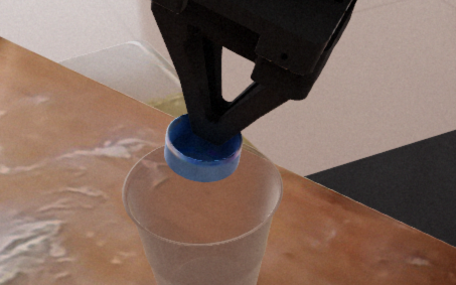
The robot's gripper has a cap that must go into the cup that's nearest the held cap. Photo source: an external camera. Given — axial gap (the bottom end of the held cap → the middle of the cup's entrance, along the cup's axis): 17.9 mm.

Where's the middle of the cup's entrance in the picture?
(203, 185)

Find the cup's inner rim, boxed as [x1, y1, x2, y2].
[124, 138, 280, 243]

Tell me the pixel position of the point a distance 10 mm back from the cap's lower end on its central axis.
(204, 140)

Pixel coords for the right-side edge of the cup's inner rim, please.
(280, 181)

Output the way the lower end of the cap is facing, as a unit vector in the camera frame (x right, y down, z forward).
[-0.18, 0.74, 0.65]

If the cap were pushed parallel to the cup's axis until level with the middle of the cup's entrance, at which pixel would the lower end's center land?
(203, 186)

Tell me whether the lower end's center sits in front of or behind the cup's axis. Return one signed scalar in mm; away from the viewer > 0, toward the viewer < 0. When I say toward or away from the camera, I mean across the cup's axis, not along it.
0

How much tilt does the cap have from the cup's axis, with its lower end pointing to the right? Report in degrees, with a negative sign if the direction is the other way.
-8.1

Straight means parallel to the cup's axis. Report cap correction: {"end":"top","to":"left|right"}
{"end":"top","to":"left"}

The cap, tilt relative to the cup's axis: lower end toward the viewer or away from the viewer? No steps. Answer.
away

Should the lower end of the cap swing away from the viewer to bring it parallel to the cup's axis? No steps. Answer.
no
